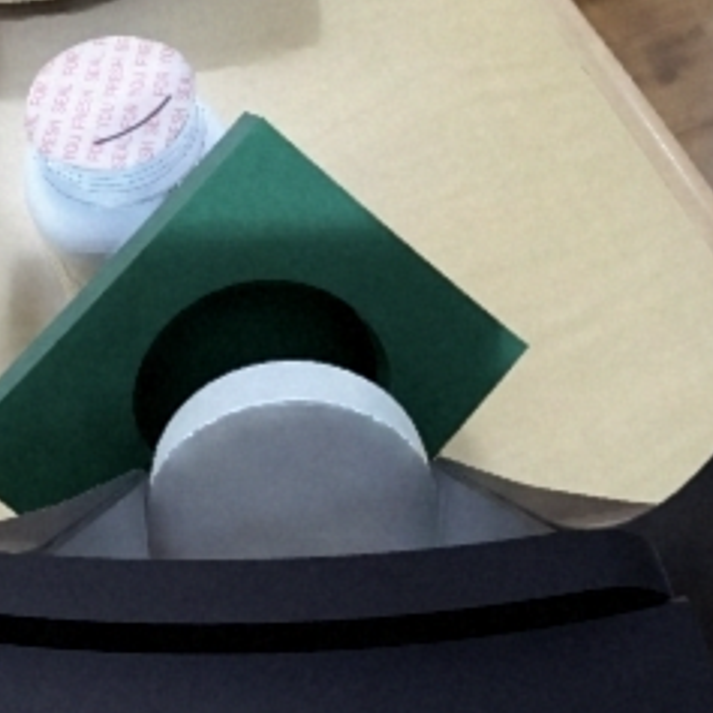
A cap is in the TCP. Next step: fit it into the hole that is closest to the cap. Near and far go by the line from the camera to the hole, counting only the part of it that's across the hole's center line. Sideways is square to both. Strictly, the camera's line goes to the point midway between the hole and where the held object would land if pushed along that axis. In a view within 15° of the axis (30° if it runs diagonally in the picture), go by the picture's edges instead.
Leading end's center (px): [289, 482]
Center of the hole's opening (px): [265, 403]
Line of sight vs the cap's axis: 27°
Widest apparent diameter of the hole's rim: 262 px
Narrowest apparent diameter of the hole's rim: 234 px
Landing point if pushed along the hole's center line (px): [272, 448]

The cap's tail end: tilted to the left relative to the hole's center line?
Yes

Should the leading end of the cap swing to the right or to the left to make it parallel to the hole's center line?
Left
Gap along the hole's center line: 15.2 mm
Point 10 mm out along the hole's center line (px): [276, 423]

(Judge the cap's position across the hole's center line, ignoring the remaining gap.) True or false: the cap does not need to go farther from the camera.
True

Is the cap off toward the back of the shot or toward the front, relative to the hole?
Toward the back
